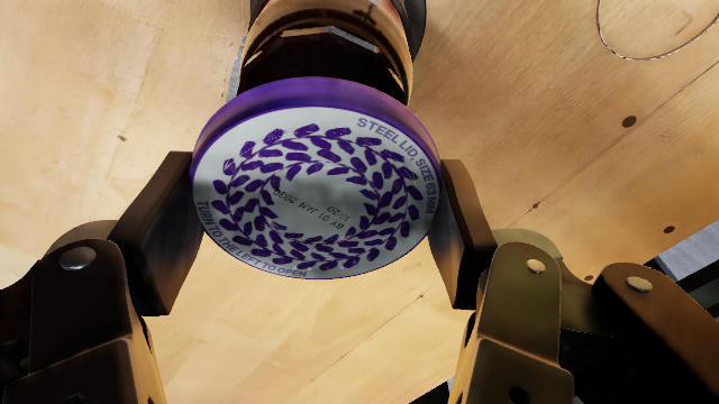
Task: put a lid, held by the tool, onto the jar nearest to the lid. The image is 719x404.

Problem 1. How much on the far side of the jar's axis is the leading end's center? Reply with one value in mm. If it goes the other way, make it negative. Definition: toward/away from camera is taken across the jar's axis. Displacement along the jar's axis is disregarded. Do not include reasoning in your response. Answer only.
0.5
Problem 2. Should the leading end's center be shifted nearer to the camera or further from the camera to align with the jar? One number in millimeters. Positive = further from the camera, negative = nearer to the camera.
-0.5
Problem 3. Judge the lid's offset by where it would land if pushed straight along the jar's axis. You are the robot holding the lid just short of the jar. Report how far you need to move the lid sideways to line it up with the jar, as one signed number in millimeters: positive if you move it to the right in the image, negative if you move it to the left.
-2.6 mm
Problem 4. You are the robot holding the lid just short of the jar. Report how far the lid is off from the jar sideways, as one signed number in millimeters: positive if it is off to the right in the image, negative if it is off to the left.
+2.6 mm
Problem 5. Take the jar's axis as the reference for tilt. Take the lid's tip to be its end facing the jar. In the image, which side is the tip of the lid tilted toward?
Left
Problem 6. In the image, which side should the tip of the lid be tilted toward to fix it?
Right
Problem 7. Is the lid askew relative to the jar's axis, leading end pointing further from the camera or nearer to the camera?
nearer
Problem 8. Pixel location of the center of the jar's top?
[320, 121]
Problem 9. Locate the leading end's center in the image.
[319, 186]
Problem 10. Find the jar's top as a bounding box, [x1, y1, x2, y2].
[234, 33, 405, 189]
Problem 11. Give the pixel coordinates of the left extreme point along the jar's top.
[232, 106]
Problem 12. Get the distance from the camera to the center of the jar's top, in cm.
14.2 cm
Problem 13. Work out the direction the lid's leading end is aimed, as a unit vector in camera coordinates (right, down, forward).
[-0.05, -0.71, 0.70]
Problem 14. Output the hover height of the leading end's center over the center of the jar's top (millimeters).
37.1 mm
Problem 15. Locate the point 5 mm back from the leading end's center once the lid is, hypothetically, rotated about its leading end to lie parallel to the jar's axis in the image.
[318, 198]
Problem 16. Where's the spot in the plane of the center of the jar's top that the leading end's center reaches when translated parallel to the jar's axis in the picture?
[328, 124]
